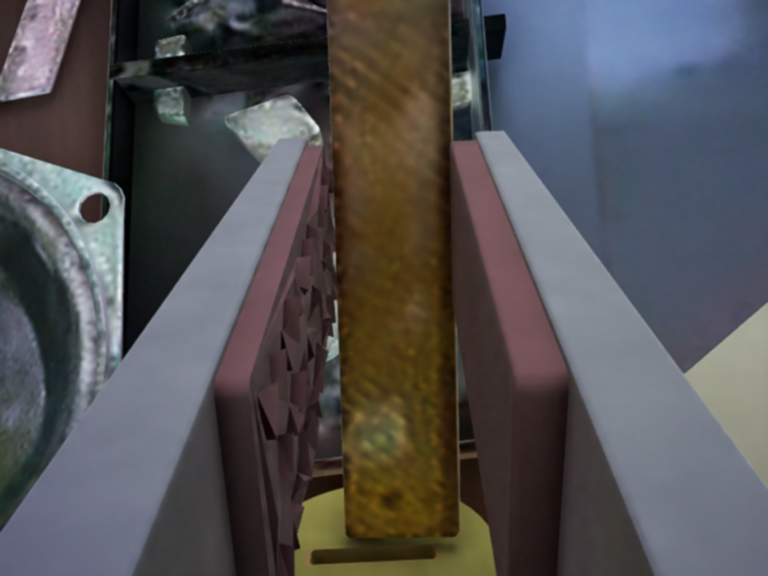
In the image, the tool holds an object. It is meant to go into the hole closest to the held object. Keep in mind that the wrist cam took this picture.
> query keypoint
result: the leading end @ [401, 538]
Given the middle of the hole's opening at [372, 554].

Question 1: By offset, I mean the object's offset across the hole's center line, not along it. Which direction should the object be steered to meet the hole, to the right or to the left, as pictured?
It should be steered to the left.
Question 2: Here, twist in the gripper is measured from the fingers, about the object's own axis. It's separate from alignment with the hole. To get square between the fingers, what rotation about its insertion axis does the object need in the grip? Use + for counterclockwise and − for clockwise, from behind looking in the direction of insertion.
10°
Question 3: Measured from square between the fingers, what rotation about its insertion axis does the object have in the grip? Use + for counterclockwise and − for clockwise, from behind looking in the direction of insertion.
-10°
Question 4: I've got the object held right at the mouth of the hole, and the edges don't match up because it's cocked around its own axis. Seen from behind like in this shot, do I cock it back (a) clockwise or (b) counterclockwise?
b
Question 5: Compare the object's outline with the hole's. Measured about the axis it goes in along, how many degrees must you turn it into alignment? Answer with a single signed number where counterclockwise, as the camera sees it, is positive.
+10 degrees
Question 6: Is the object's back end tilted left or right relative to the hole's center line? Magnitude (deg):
2° right
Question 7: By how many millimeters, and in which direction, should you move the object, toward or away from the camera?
1.5 mm toward the camera
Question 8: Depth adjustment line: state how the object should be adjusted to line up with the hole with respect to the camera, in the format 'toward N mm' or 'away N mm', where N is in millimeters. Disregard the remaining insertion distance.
toward 1.5 mm
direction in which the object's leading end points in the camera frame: [0.03, 0.97, 0.23]
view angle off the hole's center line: 52°
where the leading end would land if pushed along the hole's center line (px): [401, 544]
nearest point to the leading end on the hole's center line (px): [372, 548]
